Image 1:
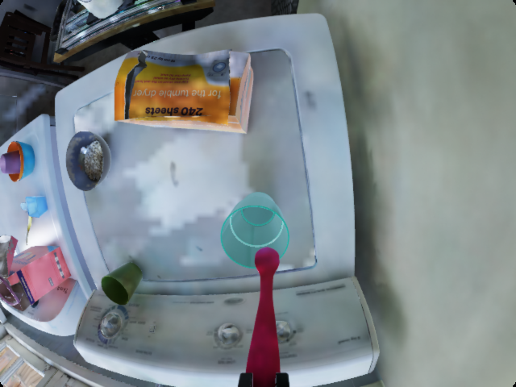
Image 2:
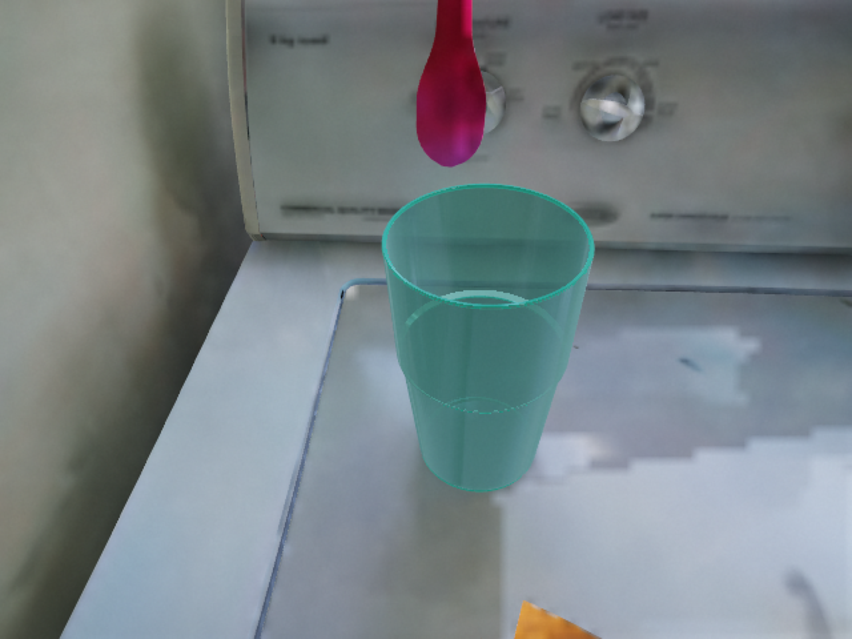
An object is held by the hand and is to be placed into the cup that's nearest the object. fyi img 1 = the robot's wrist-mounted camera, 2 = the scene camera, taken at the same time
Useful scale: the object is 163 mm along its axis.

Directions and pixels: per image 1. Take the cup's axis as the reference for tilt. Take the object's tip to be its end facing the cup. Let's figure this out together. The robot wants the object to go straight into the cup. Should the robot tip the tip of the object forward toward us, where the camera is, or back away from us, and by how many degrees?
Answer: Back away from us, 7.2 degrees.
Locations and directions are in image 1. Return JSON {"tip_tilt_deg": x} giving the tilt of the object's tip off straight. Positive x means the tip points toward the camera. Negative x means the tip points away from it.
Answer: {"tip_tilt_deg": 7.2}
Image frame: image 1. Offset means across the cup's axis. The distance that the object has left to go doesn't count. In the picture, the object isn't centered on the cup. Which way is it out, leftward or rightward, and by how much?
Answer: Rightward, 15.5 mm
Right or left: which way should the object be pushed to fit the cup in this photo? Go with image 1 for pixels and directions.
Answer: It should be pushed to the left.
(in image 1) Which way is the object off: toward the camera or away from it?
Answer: Toward the camera, 4.6 mm.
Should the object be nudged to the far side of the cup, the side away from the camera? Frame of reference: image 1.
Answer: Yes
